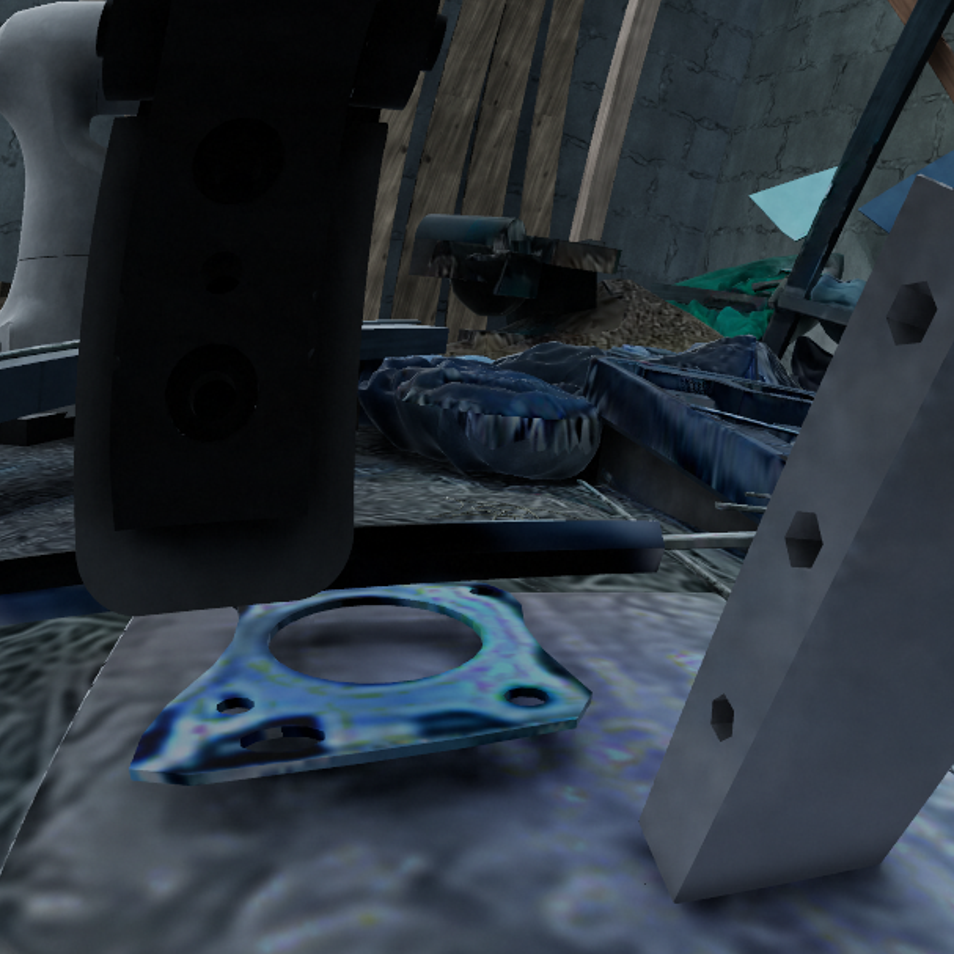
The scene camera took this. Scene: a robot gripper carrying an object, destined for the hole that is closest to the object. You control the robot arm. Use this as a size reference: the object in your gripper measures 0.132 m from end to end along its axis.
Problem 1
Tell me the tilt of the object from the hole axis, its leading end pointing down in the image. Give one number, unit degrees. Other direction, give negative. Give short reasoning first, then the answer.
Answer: Leading end at (651, 545)
50 mm back along its center line: (128, 575)
If it were straight, that would be at (133, 543)
The difference has a component of 31.0 px down in the image
At about 12.01 px/mm, that's 31.0 / 12.01 = 2.6 mm
Its back end leans asin(2.6 / 50) = 3° that way, so its leading end points up in the image
So: -3
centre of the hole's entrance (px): (803, 540)
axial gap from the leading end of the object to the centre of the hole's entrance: 18.0 mm
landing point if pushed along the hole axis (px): (797, 554)
